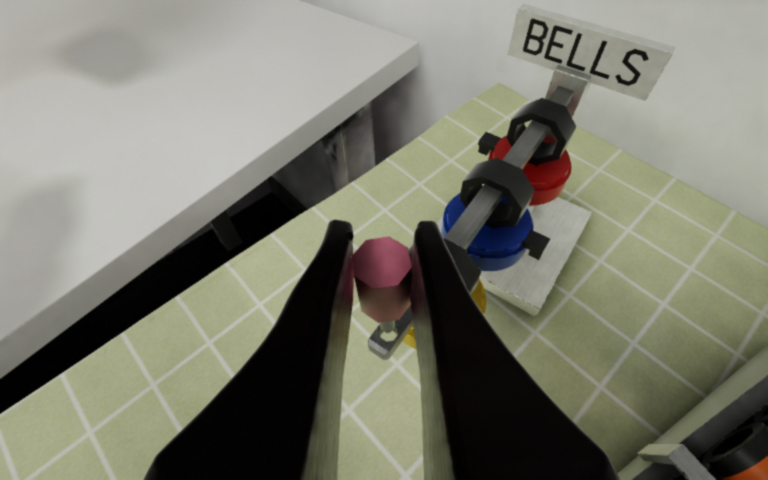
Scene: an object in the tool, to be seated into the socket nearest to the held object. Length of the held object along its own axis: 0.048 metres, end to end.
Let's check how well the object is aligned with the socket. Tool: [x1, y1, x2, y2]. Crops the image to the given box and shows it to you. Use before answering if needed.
[350, 260, 450, 360]
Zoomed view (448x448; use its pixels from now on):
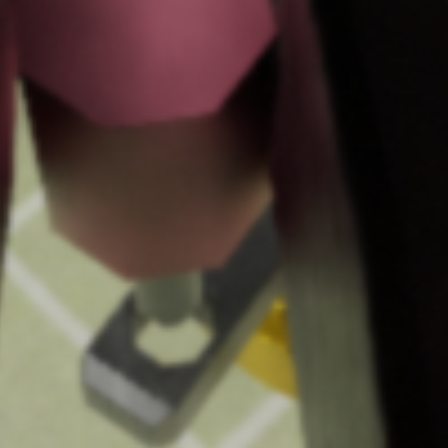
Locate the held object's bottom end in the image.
[169, 316]
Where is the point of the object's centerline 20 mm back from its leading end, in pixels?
[159, 209]
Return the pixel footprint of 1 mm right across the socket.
12.5
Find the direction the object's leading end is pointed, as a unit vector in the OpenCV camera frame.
[0.04, 0.55, 0.83]
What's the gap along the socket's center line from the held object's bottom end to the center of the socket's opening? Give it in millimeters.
2.4 mm
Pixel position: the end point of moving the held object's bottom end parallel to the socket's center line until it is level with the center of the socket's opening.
[170, 328]
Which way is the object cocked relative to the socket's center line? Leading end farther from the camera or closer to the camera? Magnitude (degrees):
1.1° farther
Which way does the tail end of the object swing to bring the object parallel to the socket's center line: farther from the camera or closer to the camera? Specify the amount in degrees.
1.1° farther
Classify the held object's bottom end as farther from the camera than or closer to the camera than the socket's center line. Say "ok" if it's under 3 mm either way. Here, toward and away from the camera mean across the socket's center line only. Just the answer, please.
ok
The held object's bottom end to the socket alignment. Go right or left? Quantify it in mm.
0.3 mm right
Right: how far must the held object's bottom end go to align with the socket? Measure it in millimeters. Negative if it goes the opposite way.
0.3
